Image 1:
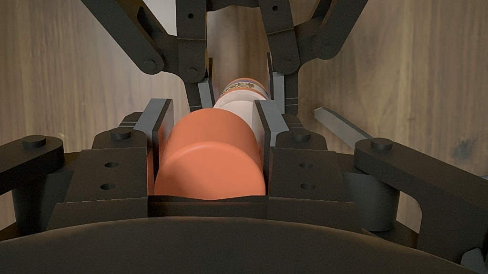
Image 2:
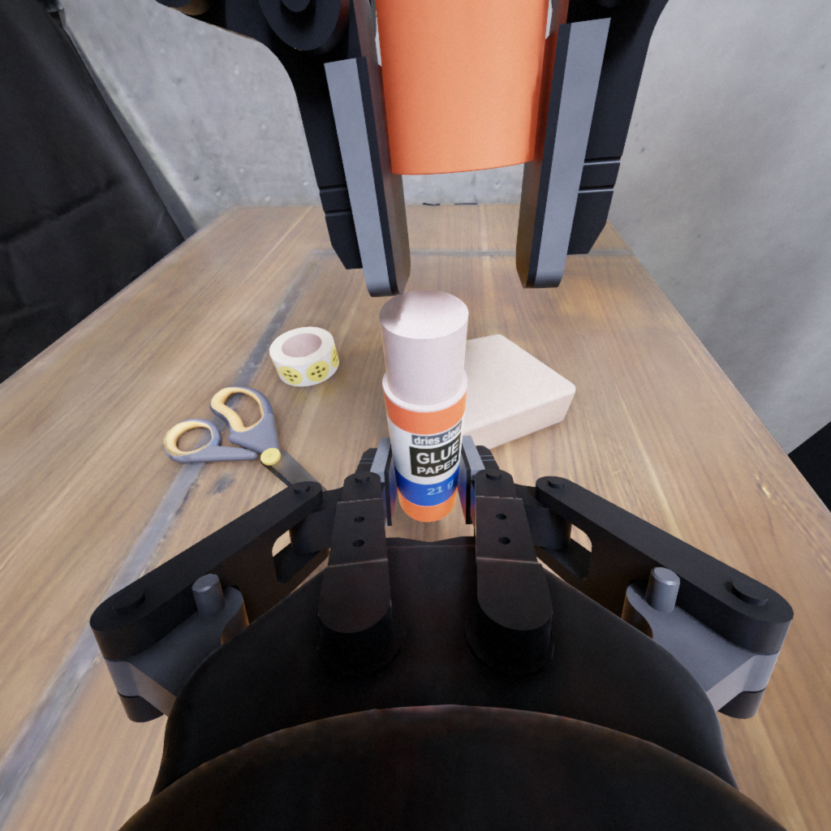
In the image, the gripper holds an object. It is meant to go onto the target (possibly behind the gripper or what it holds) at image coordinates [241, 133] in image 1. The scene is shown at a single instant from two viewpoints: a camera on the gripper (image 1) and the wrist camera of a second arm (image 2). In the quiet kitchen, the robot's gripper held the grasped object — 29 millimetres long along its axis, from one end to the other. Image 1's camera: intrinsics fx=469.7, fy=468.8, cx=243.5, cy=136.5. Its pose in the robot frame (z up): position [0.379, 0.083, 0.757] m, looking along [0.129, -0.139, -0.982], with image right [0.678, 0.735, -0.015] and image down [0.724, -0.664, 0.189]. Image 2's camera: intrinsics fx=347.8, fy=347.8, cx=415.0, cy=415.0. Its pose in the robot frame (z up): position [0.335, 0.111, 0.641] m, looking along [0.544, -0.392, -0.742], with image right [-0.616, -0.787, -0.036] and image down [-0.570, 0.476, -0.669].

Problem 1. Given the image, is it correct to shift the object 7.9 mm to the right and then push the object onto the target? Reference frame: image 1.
No. Tilt the object's back end 4° to the left and 9° toward the top of the picture, pivoting on its leading end. Then make that move, and push it straight on.
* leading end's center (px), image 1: (212, 151)
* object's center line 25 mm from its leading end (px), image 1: (210, 189)
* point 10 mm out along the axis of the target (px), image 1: (240, 138)
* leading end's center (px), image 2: (461, 165)
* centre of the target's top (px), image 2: (423, 311)
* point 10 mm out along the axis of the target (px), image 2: (422, 275)
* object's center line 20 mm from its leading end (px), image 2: (460, 11)
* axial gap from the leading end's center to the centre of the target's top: 32.4 mm
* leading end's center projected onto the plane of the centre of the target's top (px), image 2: (453, 312)
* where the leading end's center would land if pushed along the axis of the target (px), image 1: (219, 132)
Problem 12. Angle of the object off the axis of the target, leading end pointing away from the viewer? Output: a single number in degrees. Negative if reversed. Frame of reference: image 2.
-9
